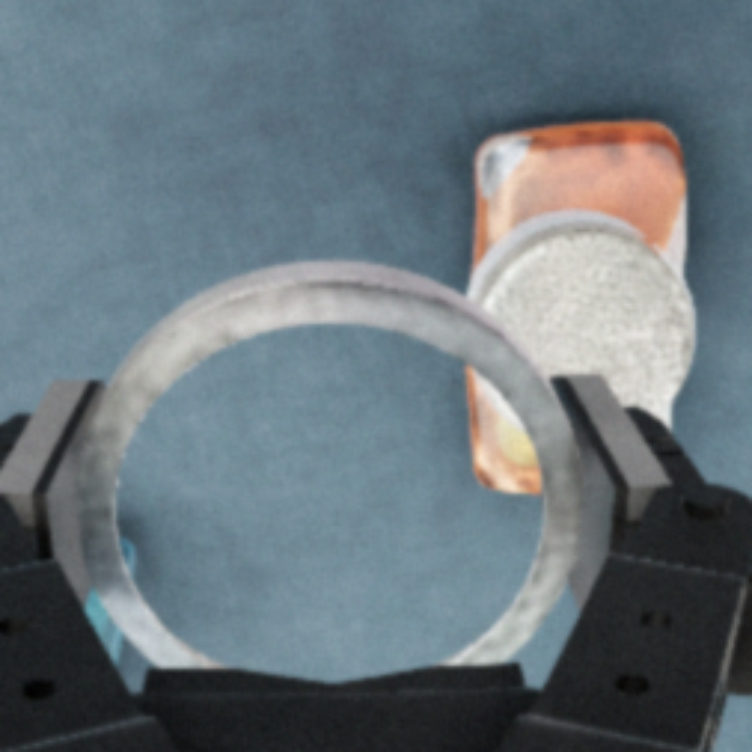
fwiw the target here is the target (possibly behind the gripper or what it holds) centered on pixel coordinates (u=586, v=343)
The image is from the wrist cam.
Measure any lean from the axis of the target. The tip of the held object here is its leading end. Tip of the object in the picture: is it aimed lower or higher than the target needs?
higher
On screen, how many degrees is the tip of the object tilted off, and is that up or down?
5.1°, up
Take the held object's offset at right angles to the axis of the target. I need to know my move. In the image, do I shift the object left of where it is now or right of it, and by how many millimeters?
Right of it, 52 mm
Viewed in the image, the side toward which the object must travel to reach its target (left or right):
Right
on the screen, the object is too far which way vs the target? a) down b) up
b
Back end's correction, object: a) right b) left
b
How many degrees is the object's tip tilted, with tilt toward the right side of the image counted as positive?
-5.2°
